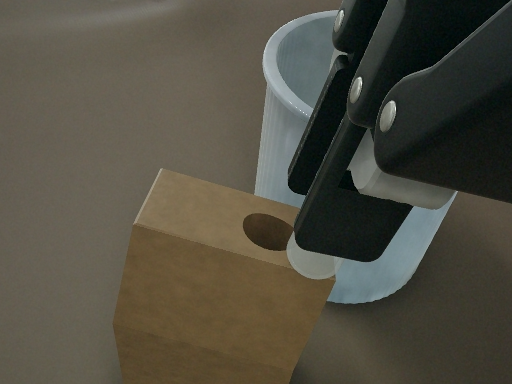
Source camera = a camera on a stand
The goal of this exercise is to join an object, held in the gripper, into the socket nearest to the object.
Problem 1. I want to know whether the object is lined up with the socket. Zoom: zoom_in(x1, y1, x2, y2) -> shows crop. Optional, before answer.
zoom_in(180, 134, 430, 384)
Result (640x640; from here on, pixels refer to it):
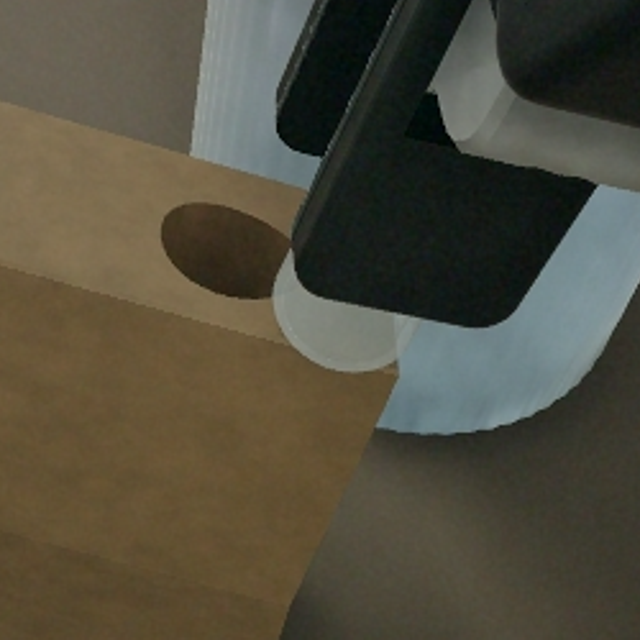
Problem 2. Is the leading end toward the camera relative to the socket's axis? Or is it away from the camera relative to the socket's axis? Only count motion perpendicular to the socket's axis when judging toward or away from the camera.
toward
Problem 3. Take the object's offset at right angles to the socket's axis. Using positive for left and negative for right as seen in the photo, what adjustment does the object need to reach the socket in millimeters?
+13.7 mm
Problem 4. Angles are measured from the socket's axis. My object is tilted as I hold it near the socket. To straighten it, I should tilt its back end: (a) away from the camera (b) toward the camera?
a
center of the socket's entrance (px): x=232, y=250
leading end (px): x=339, y=314
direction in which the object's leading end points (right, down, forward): [-0.27, 0.72, 0.64]
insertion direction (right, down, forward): [-0.28, 0.82, 0.50]
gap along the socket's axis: 2.6 mm
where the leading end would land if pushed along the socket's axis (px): x=331, y=332
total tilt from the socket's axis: 10.0°
